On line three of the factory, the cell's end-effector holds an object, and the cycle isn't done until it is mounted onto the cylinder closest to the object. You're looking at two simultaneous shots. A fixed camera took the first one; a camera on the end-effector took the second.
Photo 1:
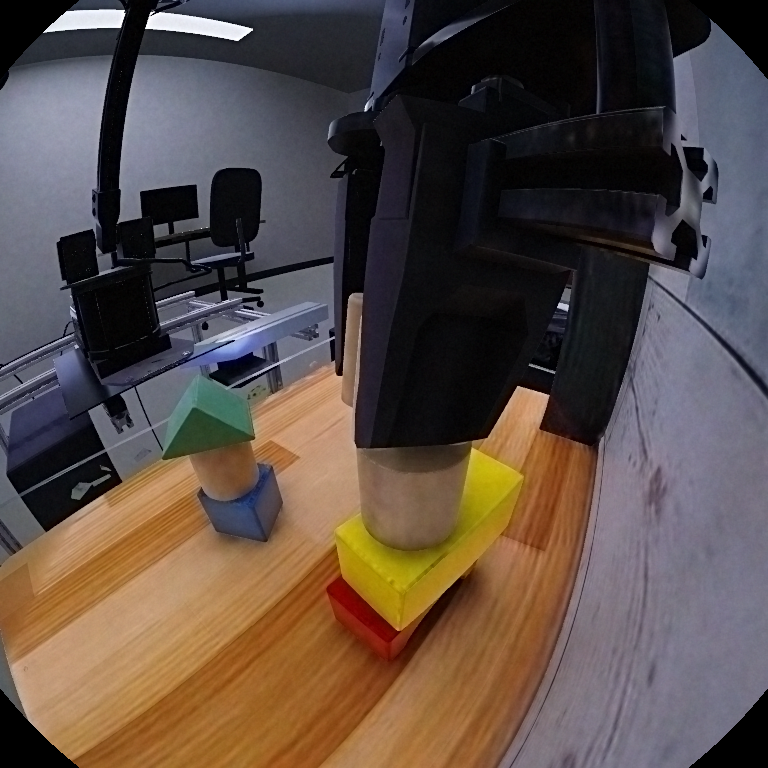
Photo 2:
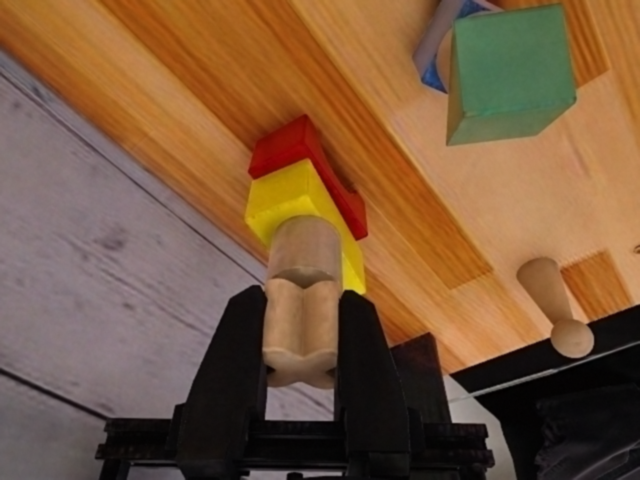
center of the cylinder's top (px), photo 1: [414, 433]
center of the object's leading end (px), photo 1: [402, 414]
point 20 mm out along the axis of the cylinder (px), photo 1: [417, 356]
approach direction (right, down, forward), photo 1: [0.01, 0.88, 0.47]
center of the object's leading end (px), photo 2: [303, 302]
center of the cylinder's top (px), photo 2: [303, 295]
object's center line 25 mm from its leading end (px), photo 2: [300, 371]
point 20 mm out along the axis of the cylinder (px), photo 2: [301, 341]
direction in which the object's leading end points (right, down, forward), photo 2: [0.01, -0.74, 0.67]
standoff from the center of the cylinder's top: 5.9 mm
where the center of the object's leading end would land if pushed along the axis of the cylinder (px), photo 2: [303, 289]
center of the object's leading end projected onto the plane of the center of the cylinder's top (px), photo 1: [402, 435]
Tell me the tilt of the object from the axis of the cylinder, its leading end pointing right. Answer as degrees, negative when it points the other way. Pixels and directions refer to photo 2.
-1
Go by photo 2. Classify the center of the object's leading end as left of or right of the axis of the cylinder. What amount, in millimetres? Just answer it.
left, 0.1 mm
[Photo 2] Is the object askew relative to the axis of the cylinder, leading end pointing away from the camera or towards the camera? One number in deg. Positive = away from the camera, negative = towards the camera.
-7
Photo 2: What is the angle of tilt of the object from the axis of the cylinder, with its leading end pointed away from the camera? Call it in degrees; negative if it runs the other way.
-7
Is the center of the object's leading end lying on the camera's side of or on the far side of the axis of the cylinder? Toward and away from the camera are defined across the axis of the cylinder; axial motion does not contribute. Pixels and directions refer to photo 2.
camera's side
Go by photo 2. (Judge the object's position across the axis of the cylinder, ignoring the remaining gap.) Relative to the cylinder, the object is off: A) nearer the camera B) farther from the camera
A
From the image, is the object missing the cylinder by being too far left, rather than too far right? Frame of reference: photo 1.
Yes
